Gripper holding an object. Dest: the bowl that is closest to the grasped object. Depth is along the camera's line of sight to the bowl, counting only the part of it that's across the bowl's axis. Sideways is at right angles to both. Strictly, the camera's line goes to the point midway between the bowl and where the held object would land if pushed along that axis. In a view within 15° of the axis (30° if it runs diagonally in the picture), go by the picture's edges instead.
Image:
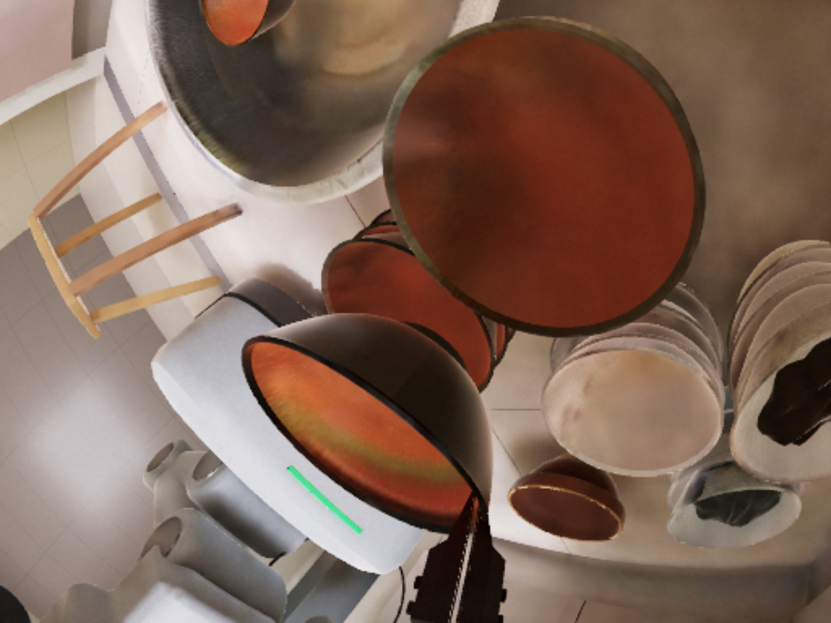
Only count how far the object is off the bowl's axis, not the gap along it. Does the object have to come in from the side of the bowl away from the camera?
No
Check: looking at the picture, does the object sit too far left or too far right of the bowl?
Too far right
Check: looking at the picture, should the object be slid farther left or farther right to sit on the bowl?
Farther left
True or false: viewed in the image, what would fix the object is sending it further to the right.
False
